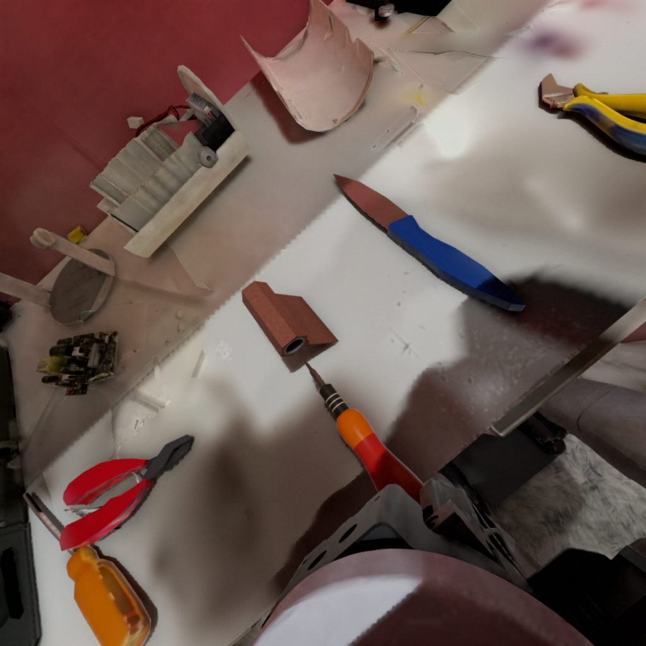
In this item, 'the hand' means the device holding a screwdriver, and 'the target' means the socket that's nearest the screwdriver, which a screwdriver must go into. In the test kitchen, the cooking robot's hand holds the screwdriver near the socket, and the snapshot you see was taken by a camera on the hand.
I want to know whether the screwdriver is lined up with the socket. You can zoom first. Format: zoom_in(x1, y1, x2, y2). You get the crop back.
zoom_in(240, 330, 340, 430)
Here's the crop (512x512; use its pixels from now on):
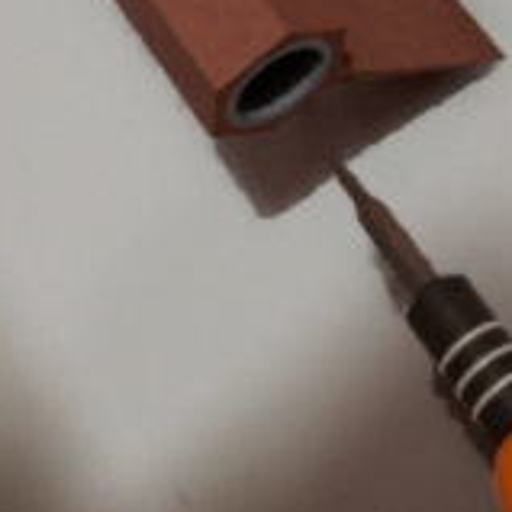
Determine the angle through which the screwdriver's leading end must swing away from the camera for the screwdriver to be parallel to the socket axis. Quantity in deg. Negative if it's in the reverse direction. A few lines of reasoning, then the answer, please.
Leading end at [333, 160]
30 mm back along its center line: [470, 346]
If it were straight, that would be at [474, 351]
The difference has a component of 5.4 px towards the camera
At about 2.03 px/mm, that's 5.4 / 2.03 = 2.7 mm
Its rear end leans asin(2.7 / 30) = 5° that way, so its leading end points away from the camera
So: -5
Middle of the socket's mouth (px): [280, 83]
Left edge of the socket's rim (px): [238, 115]
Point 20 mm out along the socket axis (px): [366, 200]
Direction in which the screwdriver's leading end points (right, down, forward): [-0.56, -0.65, 0.51]
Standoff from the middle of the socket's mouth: 12.9 mm
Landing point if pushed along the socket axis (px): [278, 86]
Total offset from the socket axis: 0.5 mm
